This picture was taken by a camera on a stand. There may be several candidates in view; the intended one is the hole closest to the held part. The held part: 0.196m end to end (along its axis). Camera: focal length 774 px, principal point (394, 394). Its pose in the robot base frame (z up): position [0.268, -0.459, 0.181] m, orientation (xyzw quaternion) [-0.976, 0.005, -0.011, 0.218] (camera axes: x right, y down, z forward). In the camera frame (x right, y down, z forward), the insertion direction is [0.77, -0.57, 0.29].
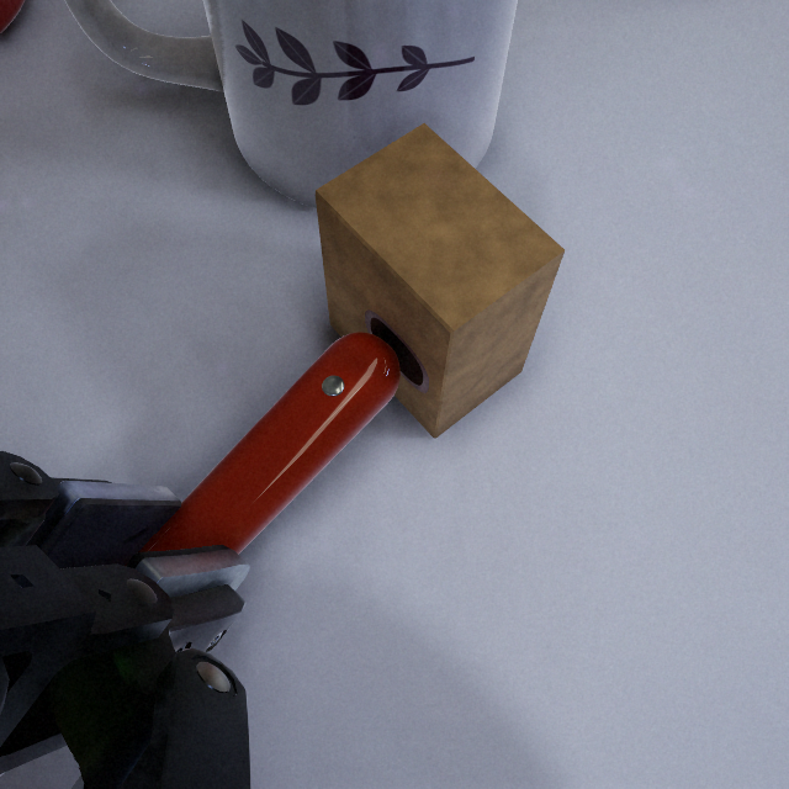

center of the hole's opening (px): (396, 351)
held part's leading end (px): (386, 345)
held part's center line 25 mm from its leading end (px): (310, 424)
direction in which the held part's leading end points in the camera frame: [0.66, -0.71, 0.26]
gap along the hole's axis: 2 mm
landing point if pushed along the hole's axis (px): (392, 341)
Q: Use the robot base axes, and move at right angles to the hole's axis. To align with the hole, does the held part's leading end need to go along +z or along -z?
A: -z
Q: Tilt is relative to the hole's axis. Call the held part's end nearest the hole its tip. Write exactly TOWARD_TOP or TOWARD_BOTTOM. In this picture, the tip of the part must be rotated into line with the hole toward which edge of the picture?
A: TOWARD_BOTTOM
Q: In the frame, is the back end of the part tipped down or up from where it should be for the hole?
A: down
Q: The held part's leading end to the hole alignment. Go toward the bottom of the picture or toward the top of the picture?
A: down
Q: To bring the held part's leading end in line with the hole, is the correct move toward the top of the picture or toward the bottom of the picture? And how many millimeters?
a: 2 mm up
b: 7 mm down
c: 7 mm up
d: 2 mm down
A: d
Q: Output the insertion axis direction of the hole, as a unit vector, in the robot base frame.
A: [0.78, 0.63, 0.00]
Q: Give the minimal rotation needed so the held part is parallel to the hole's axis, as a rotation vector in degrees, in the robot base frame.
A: [-3, 4, -9]
